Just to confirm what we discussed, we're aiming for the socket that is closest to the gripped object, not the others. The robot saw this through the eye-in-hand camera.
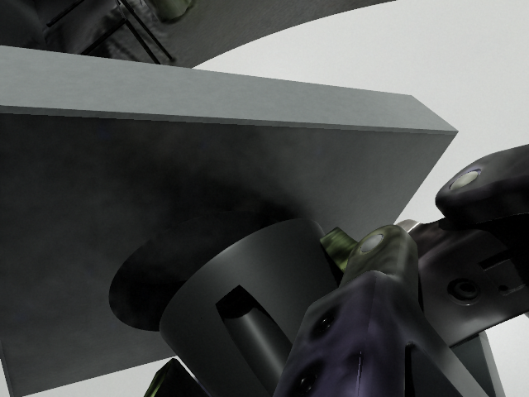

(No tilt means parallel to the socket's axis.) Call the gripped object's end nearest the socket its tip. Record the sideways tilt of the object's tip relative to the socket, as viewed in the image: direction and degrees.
Left, 9°

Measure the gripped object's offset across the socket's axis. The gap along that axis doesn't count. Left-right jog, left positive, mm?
12 mm

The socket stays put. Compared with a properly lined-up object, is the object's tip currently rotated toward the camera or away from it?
The tip is rotated 8° toward the camera.

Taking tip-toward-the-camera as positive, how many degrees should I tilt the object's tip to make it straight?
-8 degrees

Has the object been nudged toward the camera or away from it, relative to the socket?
Toward it

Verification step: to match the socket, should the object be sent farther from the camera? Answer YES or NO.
YES
